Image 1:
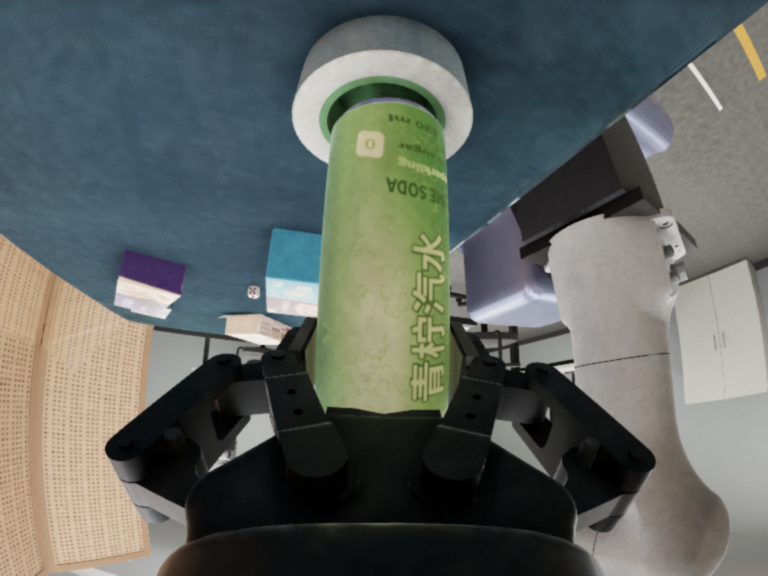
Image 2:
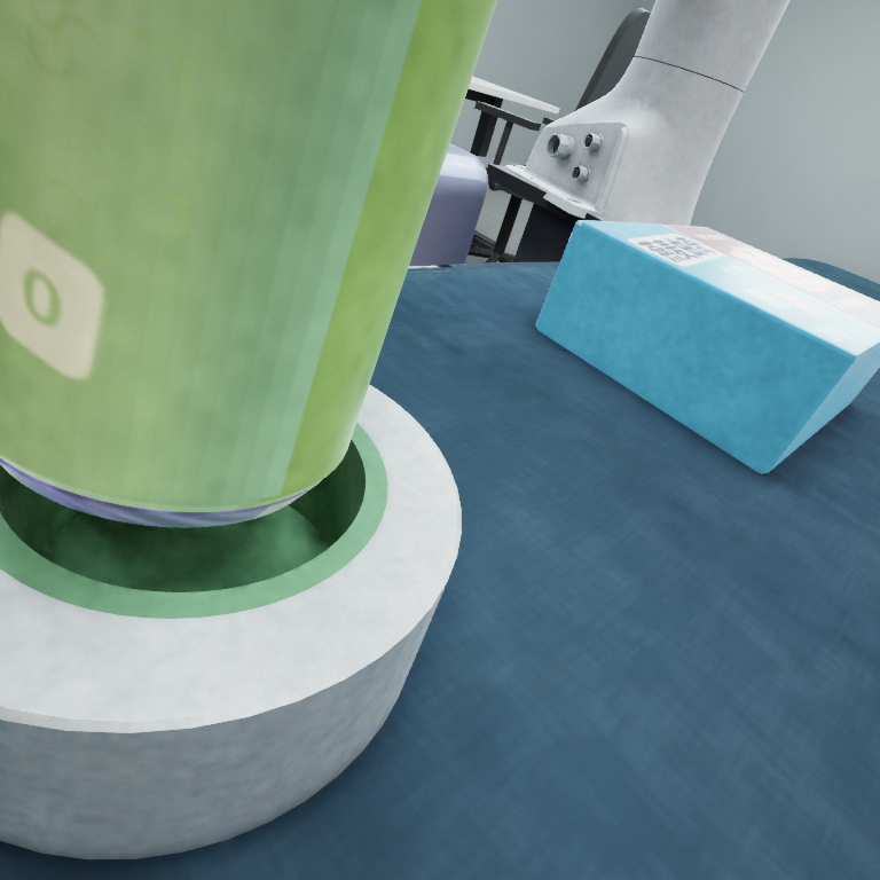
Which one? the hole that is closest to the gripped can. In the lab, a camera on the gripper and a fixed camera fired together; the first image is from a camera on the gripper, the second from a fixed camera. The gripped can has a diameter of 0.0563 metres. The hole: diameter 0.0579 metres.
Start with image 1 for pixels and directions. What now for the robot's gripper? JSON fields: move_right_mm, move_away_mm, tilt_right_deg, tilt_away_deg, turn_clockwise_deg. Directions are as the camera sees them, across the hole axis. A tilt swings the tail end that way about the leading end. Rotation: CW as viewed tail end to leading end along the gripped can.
{"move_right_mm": -3.2, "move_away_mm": 3.6, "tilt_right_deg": 0, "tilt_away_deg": -9, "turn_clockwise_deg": 0}
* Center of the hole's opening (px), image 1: (382, 125)
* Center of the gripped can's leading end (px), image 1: (388, 127)
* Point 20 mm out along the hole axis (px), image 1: (381, 153)
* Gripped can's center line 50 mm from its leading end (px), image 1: (386, 217)
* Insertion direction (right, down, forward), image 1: [0.02, -0.95, 0.31]
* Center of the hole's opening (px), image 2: (201, 458)
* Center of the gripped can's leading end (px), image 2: (172, 433)
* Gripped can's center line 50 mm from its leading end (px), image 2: (229, 107)
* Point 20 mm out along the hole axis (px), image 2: (207, 358)
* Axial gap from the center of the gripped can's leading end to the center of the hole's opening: 5.2 mm
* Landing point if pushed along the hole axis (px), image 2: (171, 458)
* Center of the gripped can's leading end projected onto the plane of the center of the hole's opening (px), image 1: (388, 120)
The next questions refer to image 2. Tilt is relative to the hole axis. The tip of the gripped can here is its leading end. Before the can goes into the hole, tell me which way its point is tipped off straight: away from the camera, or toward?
Toward
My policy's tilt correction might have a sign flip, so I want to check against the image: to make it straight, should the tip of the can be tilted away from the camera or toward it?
The tip should be tilted away from the camera.
